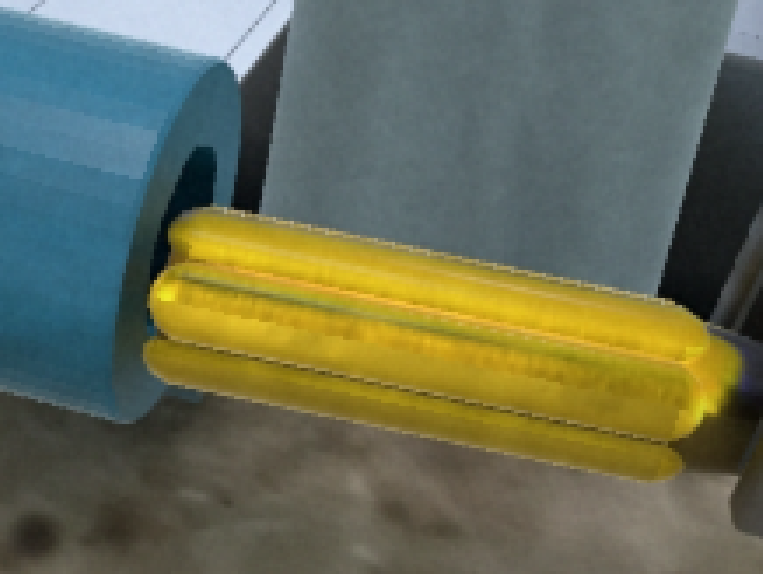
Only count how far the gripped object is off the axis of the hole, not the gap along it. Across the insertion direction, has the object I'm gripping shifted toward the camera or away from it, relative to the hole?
It has shifted toward the camera.

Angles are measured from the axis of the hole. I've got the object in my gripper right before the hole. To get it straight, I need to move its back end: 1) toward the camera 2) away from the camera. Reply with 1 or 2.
1

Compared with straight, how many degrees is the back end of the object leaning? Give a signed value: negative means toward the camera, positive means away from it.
+6°

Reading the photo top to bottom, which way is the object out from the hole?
Toward the bottom

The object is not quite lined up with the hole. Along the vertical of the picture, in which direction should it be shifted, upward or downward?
Upward

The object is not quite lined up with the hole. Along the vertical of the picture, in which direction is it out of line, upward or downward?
Downward

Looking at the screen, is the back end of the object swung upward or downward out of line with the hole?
upward
